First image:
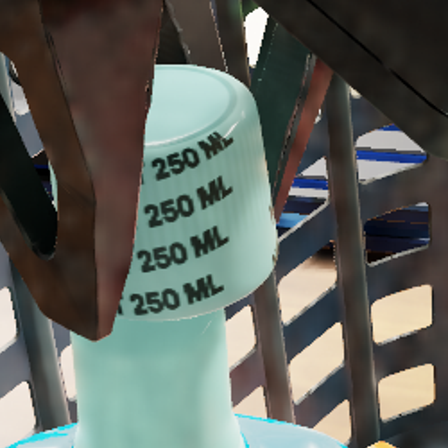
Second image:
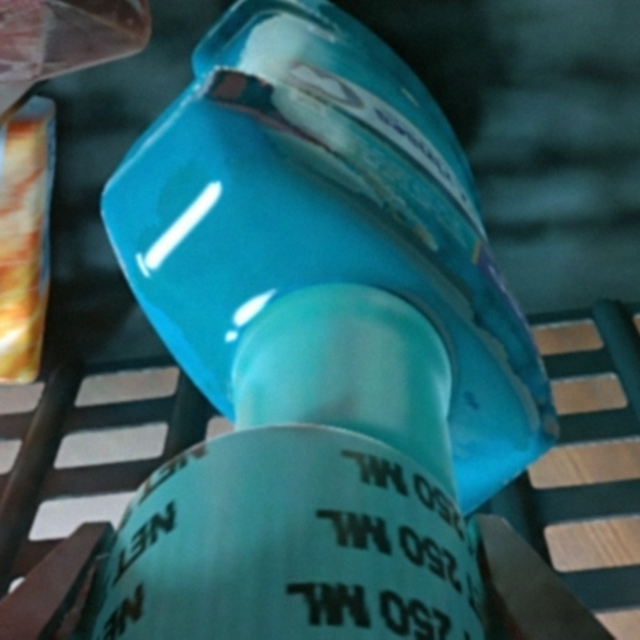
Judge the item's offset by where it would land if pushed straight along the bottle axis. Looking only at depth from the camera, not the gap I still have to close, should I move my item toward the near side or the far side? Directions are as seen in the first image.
Toward the near side.

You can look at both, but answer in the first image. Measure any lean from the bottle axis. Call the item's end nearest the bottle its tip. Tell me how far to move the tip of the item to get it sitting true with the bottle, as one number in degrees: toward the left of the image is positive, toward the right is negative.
3°

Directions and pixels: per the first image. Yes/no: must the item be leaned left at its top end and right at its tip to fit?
no

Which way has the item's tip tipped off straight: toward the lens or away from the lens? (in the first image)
Toward the lens, by 2°.

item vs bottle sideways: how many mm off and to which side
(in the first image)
4.5 mm, right

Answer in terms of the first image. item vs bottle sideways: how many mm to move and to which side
4.5 mm, left

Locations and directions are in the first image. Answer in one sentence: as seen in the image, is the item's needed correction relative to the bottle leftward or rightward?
Its needed correction is leftward.
